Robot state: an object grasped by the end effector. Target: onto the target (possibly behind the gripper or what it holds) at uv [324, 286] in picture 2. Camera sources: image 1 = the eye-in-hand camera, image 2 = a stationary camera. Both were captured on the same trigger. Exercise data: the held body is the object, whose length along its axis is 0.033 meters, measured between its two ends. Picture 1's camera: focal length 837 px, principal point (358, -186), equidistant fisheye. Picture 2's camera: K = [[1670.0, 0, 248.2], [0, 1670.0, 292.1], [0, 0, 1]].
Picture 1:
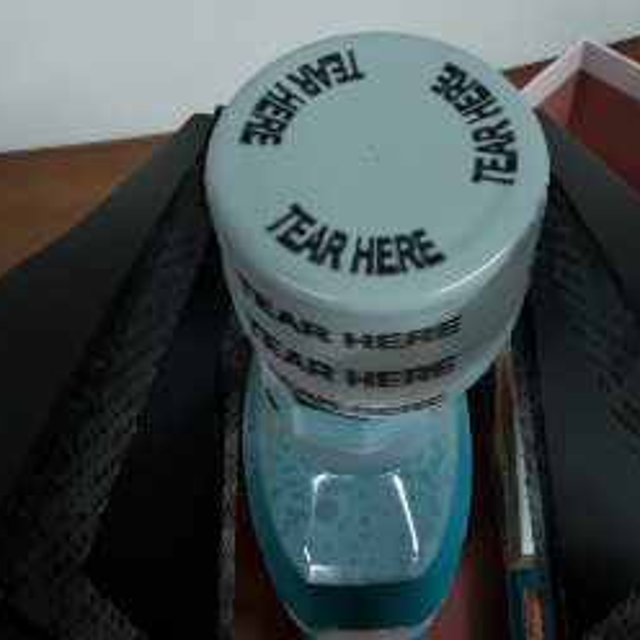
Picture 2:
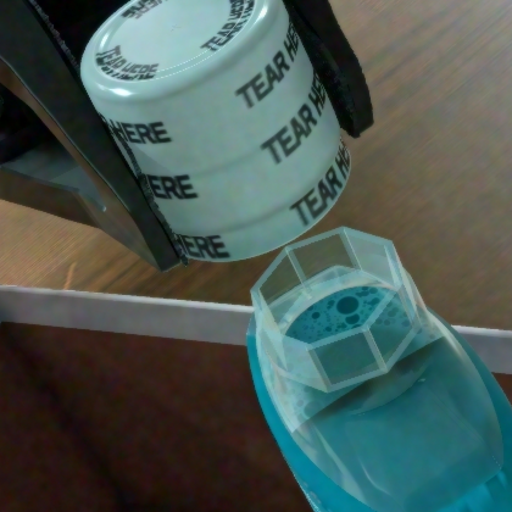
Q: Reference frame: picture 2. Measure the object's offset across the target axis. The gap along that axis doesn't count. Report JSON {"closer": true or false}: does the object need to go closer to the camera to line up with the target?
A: {"closer": true}
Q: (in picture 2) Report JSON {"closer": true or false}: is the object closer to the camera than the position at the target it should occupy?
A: {"closer": false}
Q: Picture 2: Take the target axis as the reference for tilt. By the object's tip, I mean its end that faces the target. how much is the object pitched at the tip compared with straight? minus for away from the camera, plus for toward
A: +6°
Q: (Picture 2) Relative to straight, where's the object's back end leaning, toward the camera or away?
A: It's leaning away from the camera.
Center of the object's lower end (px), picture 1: (378, 297)
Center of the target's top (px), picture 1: (354, 348)
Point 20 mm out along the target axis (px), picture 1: (352, 279)
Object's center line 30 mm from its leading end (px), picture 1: (377, 166)
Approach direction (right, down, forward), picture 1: [0.01, 0.89, 0.46]
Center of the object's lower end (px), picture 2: (256, 196)
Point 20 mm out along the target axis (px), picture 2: (284, 201)
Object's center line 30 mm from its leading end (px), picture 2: (181, 40)
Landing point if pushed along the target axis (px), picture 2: (300, 284)
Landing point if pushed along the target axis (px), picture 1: (377, 367)
